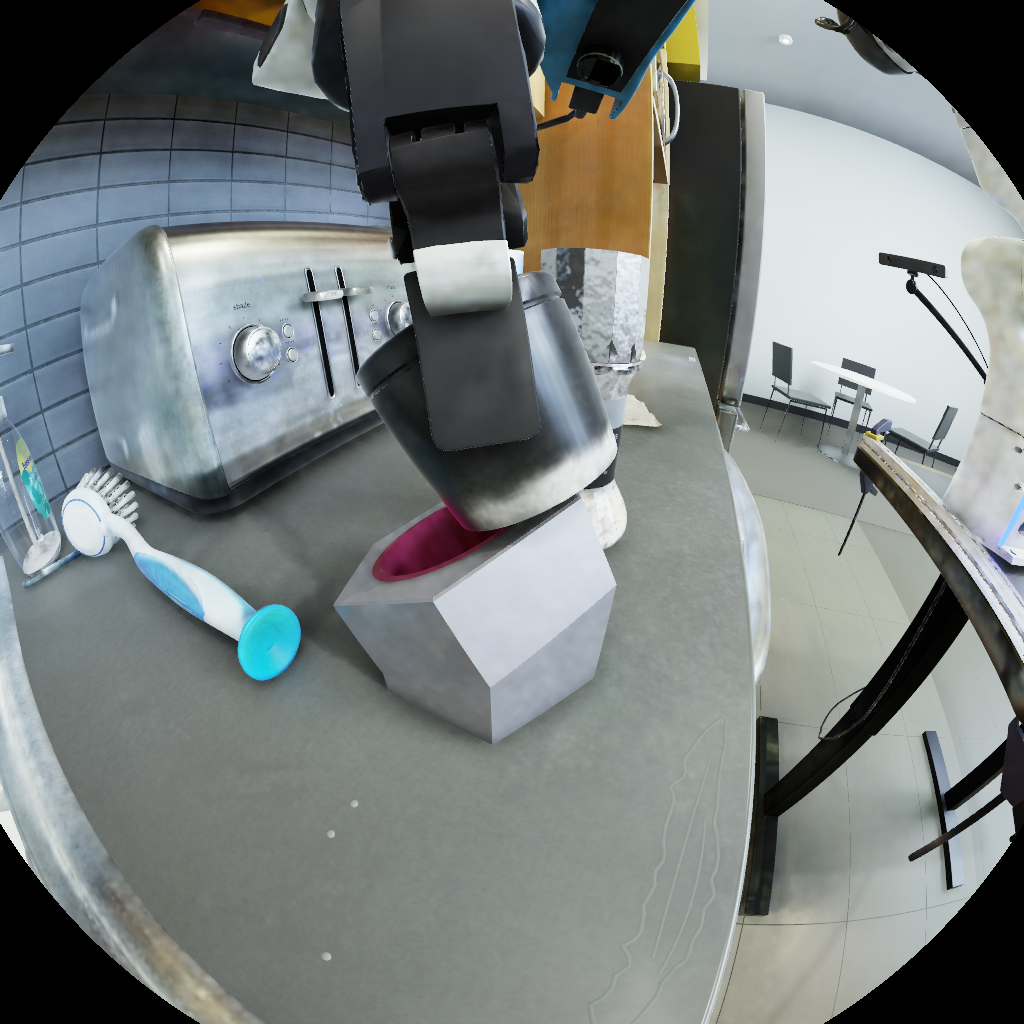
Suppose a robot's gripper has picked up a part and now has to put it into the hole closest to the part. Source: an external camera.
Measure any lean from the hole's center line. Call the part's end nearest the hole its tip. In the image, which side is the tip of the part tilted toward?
Right
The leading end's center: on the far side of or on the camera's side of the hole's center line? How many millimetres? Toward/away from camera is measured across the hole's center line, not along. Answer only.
20.9 mm to the camera's side
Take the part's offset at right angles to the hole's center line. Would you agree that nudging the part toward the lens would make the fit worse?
Yes
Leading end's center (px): [537, 482]
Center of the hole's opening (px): [453, 525]
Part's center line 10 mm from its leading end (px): [522, 452]
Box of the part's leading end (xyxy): [462, 441, 618, 533]
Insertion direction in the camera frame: [0.42, 0.86, 0.31]
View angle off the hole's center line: 74°
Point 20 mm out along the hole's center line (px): [425, 474]
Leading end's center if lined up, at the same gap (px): [445, 510]
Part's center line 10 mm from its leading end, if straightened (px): [523, 451]
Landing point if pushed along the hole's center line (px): [546, 501]
